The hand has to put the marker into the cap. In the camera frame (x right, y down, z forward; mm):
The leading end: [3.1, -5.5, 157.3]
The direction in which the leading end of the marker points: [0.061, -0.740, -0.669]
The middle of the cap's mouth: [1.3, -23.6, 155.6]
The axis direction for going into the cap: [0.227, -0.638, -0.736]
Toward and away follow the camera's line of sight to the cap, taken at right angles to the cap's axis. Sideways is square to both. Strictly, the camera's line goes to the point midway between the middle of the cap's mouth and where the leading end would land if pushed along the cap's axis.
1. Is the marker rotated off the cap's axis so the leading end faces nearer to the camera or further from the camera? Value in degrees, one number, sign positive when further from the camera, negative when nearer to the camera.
4.7
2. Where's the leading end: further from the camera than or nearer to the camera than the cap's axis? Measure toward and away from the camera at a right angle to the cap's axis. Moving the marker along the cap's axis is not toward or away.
Nearer
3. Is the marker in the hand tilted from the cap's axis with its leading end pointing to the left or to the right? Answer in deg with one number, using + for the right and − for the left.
-10.9
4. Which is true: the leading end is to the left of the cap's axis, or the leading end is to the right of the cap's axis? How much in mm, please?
Right, 8 mm
